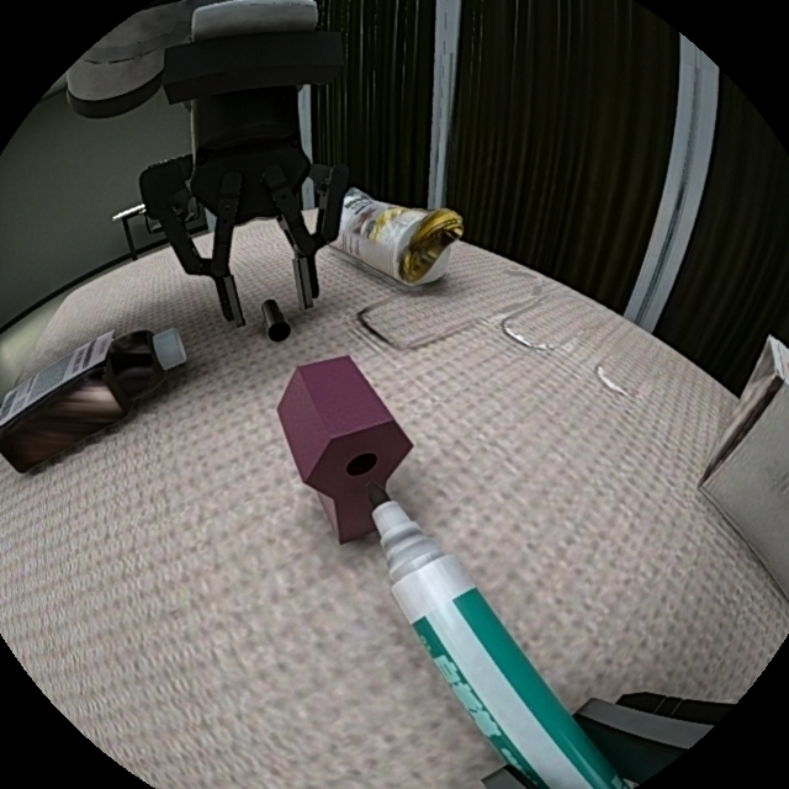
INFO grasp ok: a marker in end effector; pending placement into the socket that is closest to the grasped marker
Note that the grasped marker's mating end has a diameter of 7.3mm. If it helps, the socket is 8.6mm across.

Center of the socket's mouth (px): [362, 464]
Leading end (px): [370, 483]
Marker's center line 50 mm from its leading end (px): [479, 660]
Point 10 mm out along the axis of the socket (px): [379, 495]
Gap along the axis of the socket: 4.8 mm
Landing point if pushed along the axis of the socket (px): [362, 469]
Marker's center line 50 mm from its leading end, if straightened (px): [481, 658]

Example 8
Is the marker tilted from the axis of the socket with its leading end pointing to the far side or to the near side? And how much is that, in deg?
Far side, 1°

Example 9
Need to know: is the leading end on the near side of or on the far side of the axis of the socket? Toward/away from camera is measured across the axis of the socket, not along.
Far side

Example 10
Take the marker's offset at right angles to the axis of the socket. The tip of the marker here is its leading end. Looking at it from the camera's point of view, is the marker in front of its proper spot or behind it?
behind
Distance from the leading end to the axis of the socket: 2.5 mm
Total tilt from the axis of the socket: 1°
